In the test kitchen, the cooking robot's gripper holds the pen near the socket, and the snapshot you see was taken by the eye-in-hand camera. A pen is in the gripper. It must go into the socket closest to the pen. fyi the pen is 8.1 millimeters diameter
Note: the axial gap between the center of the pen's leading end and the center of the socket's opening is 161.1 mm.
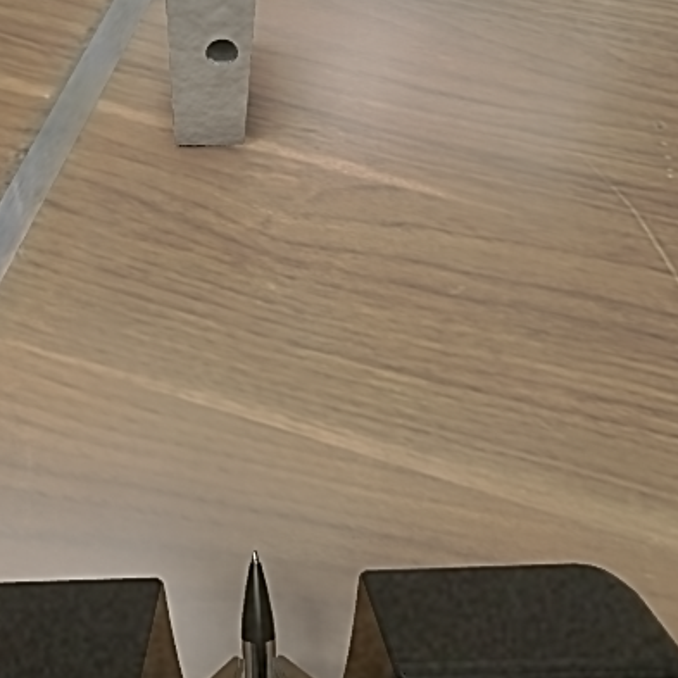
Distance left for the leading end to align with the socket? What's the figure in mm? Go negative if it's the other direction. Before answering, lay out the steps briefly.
Leading end at (254, 550), socket at (221, 52)
Gap along the axis ≈ 161.1 mm
Pushed straight in, it lands at (227, 46)
Its miss has a component of 5.7 px right
Scale that way ≈ 3.01 px/mm
Offset = 5.7 / 3.01 = 1.9 mm
Final answer: 1.9
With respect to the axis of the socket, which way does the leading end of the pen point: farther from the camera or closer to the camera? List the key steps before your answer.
If it were straight, the pen would be seen about 84° from end-on
It's seen about 100° from end-on
Its rear end leans 100 - 84 = 16° farther from the camera, so its leading end points closer to the camera
Final answer: Closer
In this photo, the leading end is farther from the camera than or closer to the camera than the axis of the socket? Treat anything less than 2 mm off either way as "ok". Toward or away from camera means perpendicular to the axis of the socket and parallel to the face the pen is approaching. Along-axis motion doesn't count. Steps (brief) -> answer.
Leading end at (254, 550), socket at (221, 52)
Gap along the axis ≈ 161.1 mm
Pushed straight in, it lands at (227, 46)
Its miss has a component of 6.5 px closer to the camera
Scale that way ≈ 2.5 px/mm
Offset = 6.5 / 2.5 = 2.6 mm
Final answer: Closer
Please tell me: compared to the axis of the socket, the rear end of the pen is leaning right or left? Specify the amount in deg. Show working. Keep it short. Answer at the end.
Leading end at (254, 550)
20 mm back along its center line: (258, 637)
If it were straight, that would be at (259, 642)
The difference has a component of 1.2 px left
At about 4.35 px/mm, that's 1.2 / 4.35 = 0.3 mm
Its rear end leans asin(0.3 / 20) = 1° that way, so its leading end points right
Final answer: Left, 1°
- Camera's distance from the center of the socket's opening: 23.9 cm
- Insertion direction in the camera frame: [-0.04, -0.93, 0.37]
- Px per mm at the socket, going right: 3.0
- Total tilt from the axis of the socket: 16°
